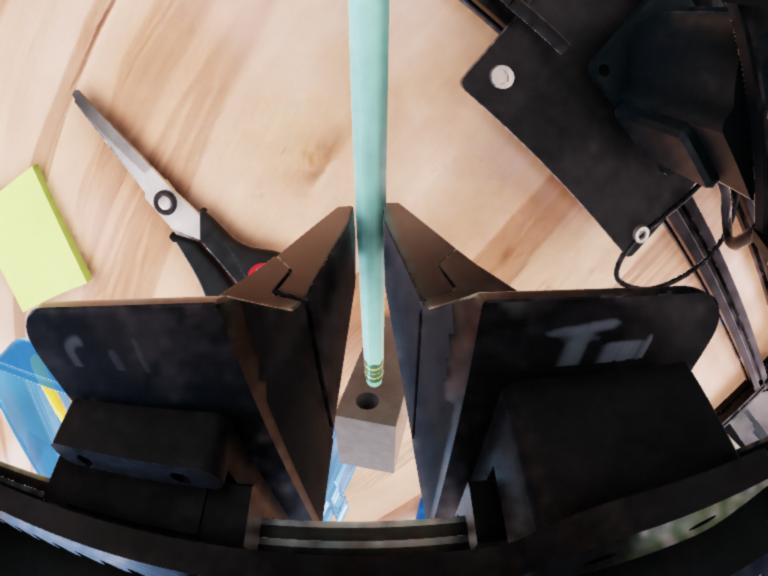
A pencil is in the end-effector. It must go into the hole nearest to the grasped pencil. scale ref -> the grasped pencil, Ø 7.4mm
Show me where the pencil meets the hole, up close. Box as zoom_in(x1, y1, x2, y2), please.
zoom_in(310, 300, 450, 440)
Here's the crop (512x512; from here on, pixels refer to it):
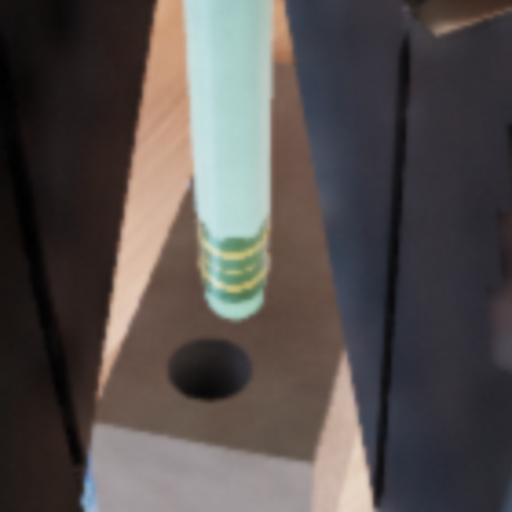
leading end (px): x=235, y=298
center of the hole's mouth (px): x=209, y=368
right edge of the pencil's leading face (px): x=263, y=297
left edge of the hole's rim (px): x=166, y=369
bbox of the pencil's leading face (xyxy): [206, 273, 263, 323]
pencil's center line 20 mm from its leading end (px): x=233, y=205
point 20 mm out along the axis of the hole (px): x=205, y=243
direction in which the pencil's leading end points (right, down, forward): [-0.01, 0.66, 0.75]
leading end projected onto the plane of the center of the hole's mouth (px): x=235, y=354
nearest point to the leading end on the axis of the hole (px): x=208, y=312
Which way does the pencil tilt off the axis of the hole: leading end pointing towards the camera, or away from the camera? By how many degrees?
17° away
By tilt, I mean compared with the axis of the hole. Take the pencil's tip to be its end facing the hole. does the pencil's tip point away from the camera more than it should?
yes
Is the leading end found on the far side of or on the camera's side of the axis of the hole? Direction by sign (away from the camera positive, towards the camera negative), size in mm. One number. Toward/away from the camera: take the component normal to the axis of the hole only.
2.2
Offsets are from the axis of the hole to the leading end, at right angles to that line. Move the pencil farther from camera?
No
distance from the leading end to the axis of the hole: 3.8 mm
